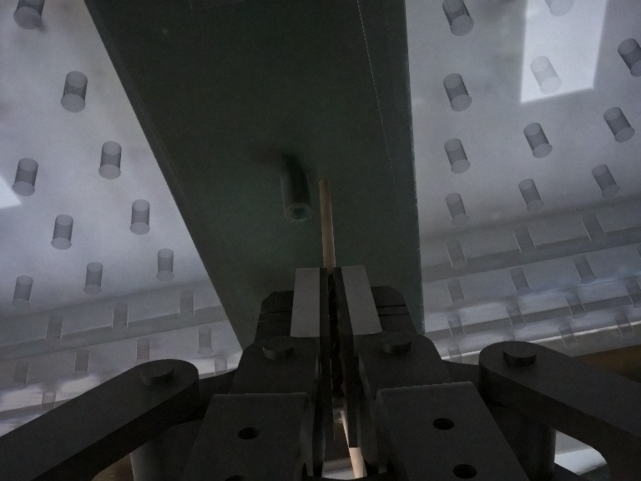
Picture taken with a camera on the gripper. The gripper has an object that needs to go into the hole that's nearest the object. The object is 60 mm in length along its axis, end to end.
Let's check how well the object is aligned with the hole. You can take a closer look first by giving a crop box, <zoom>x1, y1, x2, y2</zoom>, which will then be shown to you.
<zoom>190, 50, 490, 350</zoom>
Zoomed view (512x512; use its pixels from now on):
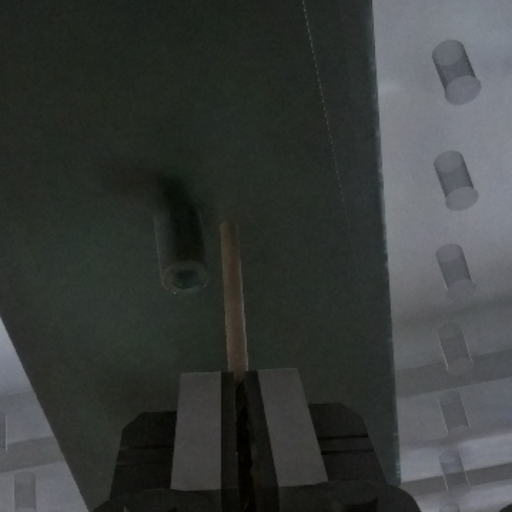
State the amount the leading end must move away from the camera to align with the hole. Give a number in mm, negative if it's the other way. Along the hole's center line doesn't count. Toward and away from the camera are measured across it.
20.8
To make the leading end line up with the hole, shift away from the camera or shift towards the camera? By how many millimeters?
away, 20.8 mm
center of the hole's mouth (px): [185, 279]
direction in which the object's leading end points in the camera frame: [-0.04, -0.73, 0.68]
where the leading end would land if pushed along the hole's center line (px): [220, 178]
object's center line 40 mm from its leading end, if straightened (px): [270, 458]
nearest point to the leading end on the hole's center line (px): [192, 325]
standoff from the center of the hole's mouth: 9.8 mm
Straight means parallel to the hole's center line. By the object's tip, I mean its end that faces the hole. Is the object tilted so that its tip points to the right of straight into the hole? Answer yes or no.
yes
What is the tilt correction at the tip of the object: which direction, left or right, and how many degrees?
Left, 4°
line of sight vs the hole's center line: 48 degrees
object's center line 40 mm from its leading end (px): [243, 450]
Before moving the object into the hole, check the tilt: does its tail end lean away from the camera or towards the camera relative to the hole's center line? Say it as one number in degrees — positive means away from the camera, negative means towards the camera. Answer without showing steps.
-3
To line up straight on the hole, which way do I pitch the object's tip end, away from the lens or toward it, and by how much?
Toward the lens, 3°
